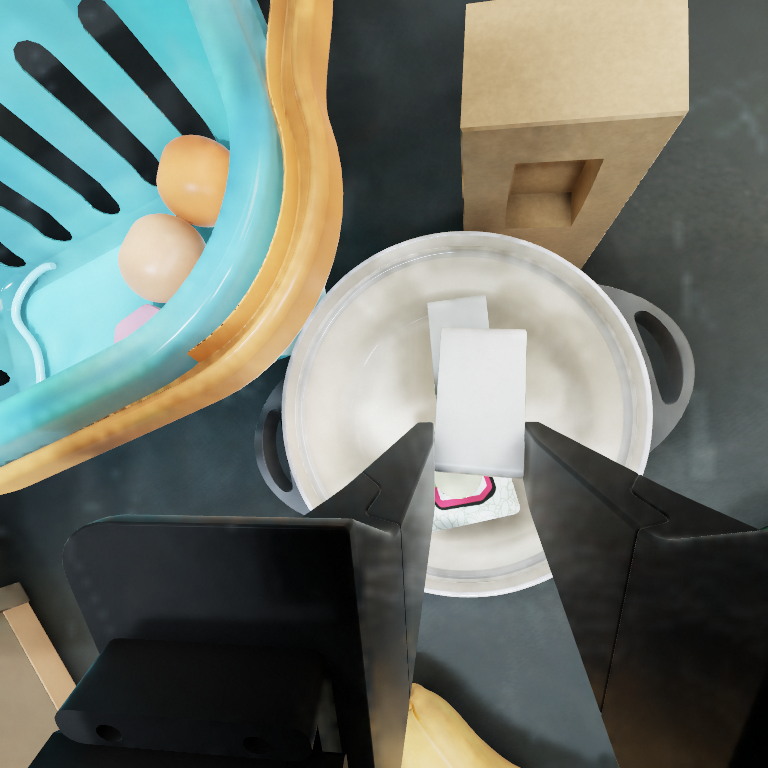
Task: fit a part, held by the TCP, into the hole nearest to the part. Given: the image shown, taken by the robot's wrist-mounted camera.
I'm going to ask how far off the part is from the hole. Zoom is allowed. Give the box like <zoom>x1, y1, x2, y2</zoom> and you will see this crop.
<zoom>300, 130, 760, 590</zoom>
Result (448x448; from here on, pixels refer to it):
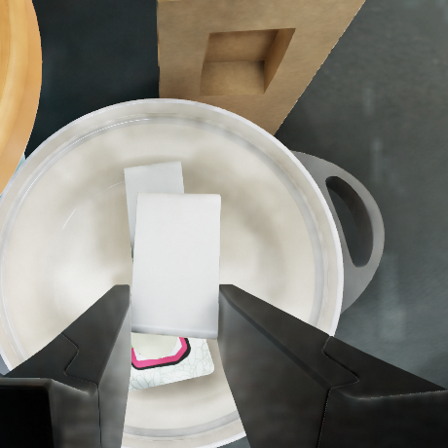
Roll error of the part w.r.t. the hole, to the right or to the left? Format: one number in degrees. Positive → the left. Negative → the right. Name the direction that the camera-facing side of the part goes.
-1.5
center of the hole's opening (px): (240, 67)
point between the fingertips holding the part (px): (164, 303)
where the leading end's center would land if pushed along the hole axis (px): (180, 62)
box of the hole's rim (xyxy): [197, 27, 298, 96]
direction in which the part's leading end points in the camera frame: [0.08, -0.98, 0.19]
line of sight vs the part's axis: 73.2°
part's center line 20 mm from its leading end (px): (172, 277)
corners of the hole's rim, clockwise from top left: (207, 33), (298, 27), (265, 94), (197, 96)
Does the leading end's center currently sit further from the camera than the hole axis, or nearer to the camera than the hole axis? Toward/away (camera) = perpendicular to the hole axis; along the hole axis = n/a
nearer
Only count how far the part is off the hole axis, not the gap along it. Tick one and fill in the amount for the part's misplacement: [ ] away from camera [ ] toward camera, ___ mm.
Toward camera, 6.2 mm
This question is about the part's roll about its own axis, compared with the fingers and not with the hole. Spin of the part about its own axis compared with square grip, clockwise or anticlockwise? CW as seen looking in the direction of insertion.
anticlockwise
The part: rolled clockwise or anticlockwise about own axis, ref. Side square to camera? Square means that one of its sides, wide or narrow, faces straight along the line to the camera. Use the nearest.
clockwise
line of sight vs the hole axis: 61.5°
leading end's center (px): (174, 211)
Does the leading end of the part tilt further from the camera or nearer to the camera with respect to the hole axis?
further
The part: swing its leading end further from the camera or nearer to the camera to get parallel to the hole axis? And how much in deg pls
5.6° nearer
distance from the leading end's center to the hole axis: 18.8 mm
